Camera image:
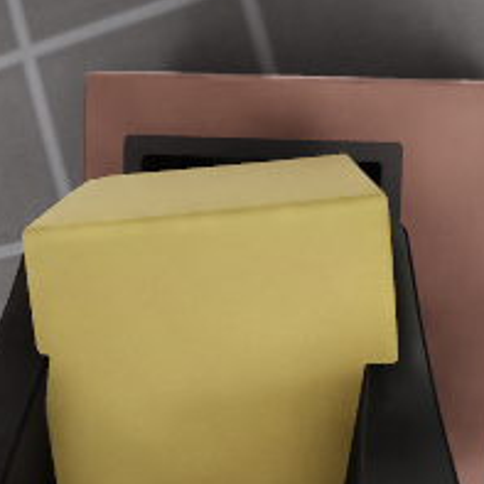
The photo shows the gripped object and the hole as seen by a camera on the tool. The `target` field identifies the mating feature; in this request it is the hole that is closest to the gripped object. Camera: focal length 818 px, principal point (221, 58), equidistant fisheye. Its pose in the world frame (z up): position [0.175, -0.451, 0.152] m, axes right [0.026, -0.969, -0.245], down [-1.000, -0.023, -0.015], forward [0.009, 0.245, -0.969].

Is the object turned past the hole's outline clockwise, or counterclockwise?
counterclockwise
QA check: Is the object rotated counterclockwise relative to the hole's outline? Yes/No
Yes
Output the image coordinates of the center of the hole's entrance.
(254, 278)
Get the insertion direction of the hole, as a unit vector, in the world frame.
[0.00, 0.00, -1.00]
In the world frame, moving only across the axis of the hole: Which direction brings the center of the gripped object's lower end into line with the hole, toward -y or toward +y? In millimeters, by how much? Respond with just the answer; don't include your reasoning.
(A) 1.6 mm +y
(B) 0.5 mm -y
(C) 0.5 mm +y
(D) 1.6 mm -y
D
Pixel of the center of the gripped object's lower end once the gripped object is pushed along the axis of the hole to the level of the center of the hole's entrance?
(243, 275)
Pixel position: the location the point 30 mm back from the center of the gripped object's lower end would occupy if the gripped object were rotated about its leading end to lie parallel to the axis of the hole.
(158, 366)
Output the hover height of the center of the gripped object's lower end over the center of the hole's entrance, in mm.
8.9 mm
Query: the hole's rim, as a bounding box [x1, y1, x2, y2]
[138, 150, 383, 401]
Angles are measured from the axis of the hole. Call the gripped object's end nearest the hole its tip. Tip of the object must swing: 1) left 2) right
2
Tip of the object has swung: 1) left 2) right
1
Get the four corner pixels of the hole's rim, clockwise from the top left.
(140, 150), (383, 162), (368, 401), (138, 376)
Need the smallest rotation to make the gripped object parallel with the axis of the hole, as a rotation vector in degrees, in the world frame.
[-12, 0, 0]
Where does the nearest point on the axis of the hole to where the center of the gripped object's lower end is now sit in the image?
(240, 294)
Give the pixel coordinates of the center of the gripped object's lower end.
(228, 291)
